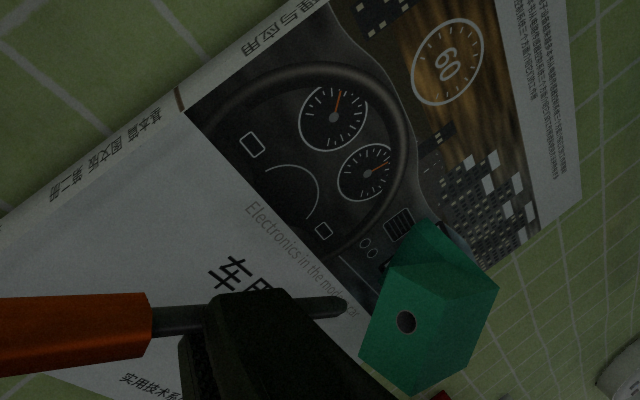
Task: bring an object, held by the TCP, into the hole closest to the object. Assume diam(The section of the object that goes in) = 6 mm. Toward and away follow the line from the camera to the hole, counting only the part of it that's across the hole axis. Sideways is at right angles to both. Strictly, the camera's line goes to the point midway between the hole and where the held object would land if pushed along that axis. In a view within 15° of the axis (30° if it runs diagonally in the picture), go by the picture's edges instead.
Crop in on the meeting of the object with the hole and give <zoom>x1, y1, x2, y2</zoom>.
<zoom>270, 190, 470, 390</zoom>
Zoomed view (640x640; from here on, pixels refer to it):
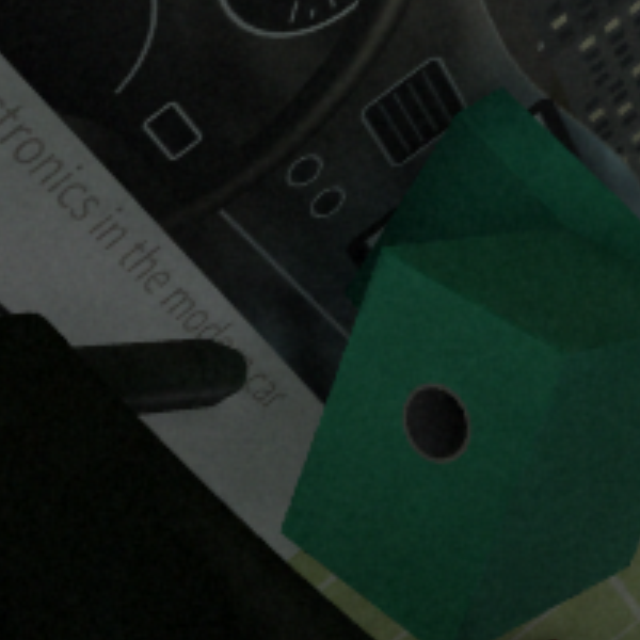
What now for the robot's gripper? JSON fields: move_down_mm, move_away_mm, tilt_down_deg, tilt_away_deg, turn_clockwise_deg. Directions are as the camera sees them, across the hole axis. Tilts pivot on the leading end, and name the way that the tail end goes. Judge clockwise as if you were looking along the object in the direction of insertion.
{"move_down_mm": 9.3, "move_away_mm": -1.2, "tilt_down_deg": 4, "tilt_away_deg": -2, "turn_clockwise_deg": 0}
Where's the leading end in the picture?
(231, 370)
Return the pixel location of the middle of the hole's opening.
(436, 422)
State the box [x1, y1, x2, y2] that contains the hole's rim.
[406, 387, 466, 458]
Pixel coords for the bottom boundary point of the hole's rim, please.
(445, 458)
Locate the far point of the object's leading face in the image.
(212, 375)
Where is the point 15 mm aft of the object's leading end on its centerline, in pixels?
(112, 380)
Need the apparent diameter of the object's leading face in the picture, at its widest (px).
55 px
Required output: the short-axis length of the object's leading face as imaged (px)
40 px
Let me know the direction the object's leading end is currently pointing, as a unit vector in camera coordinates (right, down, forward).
[0.70, 0.11, 0.71]
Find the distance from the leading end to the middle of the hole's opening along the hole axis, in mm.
29 mm
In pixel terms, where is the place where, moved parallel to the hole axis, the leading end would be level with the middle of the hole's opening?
(402, 336)
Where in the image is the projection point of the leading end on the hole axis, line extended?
(266, 472)
